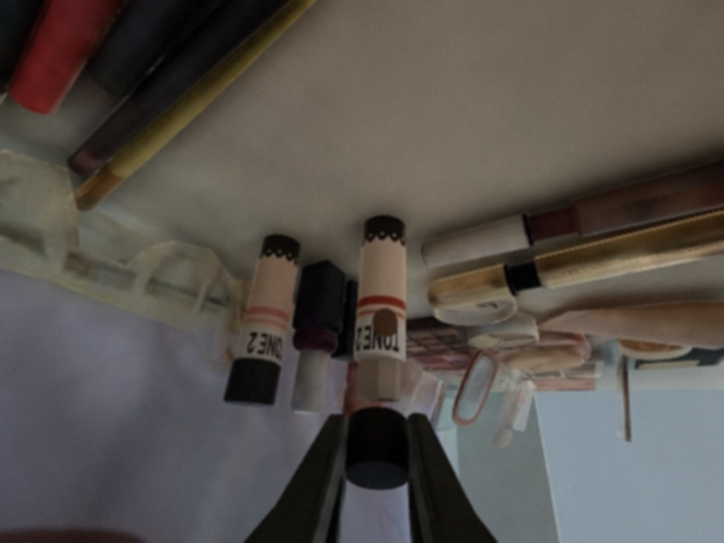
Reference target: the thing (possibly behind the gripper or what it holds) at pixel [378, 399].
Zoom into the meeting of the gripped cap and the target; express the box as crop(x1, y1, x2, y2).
crop(320, 360, 470, 510)
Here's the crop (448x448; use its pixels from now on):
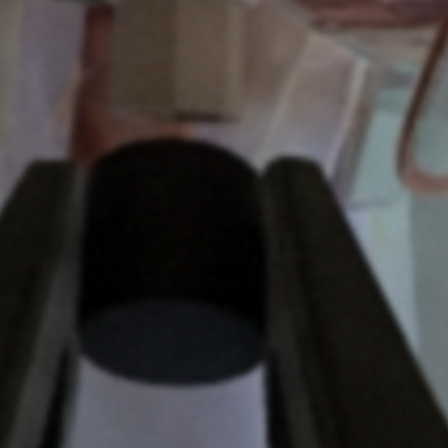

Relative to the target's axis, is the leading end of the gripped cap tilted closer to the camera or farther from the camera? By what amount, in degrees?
27° farther

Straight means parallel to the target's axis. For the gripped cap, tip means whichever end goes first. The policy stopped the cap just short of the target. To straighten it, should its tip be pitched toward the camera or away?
Its tip should be pitched toward the camera.

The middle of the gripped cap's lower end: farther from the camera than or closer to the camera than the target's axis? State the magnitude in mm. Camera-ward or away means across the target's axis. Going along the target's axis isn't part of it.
Hard to tell from this view: probably between 13.0 mm closer and 4.0 mm farther. A closer look or another angle would help.
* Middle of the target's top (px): (174, 117)
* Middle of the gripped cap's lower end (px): (173, 185)
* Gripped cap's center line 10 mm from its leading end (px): (172, 280)
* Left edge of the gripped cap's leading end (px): (82, 181)
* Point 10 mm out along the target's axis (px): (171, 214)
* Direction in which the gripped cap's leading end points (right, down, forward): [0.05, -0.58, 0.81]
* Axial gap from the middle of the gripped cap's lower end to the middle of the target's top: 7.2 mm
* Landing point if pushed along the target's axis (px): (176, 114)
